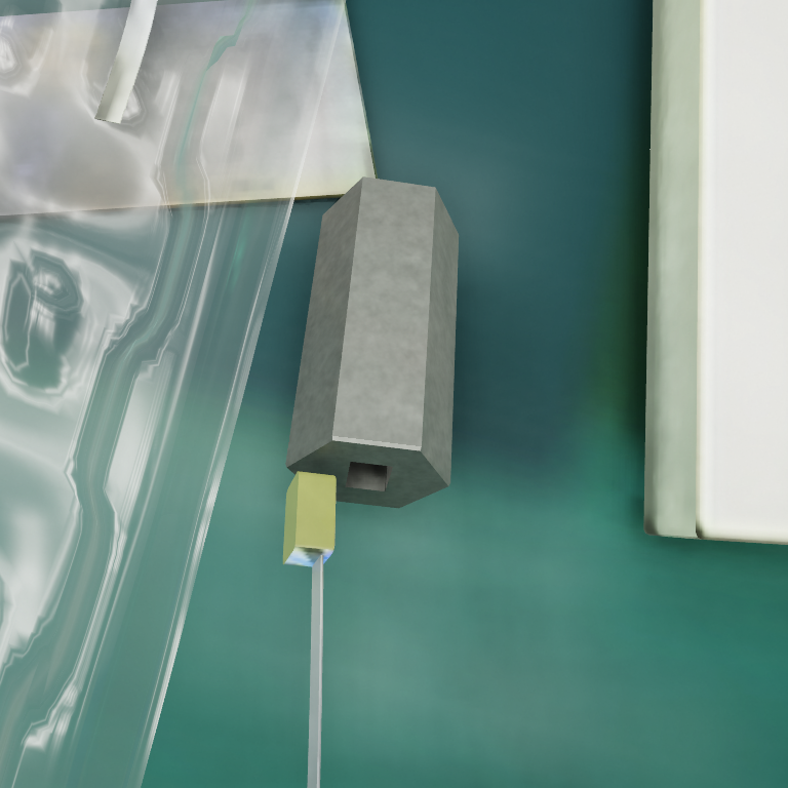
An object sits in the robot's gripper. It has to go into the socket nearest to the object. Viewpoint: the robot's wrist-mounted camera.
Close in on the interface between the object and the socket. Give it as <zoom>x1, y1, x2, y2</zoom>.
<zoom>120, 400, 450, 730</zoom>
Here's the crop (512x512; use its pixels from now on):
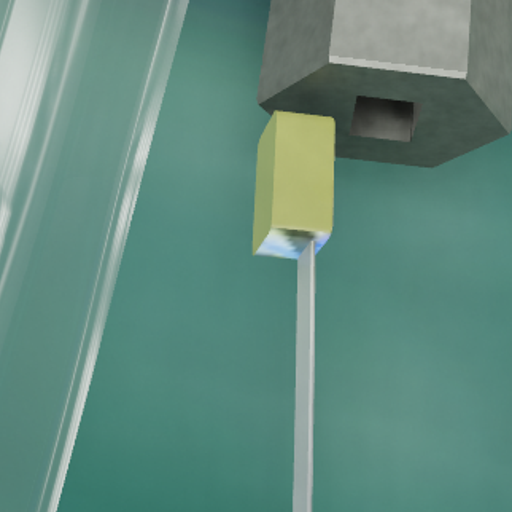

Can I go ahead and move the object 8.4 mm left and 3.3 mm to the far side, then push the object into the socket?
No. That move goes the wrong way. Swing the object's back end 4.7° left, pivoting on its leading end. Roll it 10.6° counterclockwise, as seen from its back end. Shift the object 8.4 mm right and 3.3 mm to the far side. Then push it straight in.

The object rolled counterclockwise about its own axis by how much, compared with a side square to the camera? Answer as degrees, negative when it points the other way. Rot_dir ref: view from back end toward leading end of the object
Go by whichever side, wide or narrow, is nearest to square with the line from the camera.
-12.4
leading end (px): (296,127)
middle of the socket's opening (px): (384,119)
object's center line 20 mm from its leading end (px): (287,342)
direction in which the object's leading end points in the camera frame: [-0.01, -0.87, 0.49]
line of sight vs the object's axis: 66.9°
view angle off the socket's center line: 65.4°
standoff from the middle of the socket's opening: 3.3 mm
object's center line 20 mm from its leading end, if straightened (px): (268,340)
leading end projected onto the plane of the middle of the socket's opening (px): (300,96)
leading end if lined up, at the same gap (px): (382,150)
